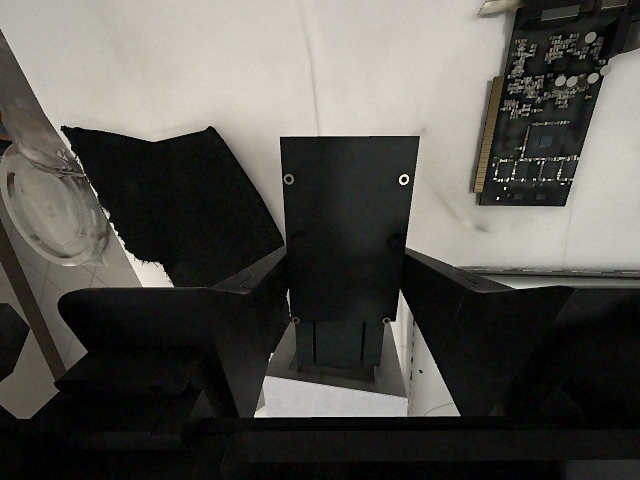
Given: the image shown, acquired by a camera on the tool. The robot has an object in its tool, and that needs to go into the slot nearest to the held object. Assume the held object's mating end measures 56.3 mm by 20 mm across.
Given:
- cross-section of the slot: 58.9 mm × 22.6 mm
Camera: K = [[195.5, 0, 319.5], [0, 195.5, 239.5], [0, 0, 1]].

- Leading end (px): (337, 353)
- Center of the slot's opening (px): (332, 361)
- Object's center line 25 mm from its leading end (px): (338, 325)
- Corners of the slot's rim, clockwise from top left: (297, 345), (374, 354), (377, 383), (287, 370)
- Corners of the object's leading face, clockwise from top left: (299, 343), (372, 342), (380, 365), (297, 366)
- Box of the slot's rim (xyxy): [287, 345, 377, 383]
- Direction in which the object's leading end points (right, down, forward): [0.01, 0.95, 0.30]
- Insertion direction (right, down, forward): [0.04, 0.97, 0.23]
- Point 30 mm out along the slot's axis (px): (331, 325)
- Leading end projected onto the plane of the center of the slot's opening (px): (337, 356)
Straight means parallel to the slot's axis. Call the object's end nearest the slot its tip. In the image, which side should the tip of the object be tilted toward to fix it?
Right
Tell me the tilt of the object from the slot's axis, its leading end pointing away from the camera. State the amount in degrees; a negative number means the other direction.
3.8
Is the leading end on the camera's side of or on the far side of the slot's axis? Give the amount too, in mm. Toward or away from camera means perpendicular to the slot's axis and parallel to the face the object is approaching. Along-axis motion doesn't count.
4.7 mm to the far side
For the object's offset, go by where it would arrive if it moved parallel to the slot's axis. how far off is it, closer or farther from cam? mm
farther, 4.7 mm
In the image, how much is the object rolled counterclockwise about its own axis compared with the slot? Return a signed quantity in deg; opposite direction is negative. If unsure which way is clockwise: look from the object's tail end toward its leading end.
11.6
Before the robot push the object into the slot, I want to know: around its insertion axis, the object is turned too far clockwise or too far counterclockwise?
Too far counterclockwise
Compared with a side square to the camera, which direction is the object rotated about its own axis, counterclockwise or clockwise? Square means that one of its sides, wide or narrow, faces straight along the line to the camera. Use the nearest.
Counterclockwise
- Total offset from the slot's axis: 5.9 mm
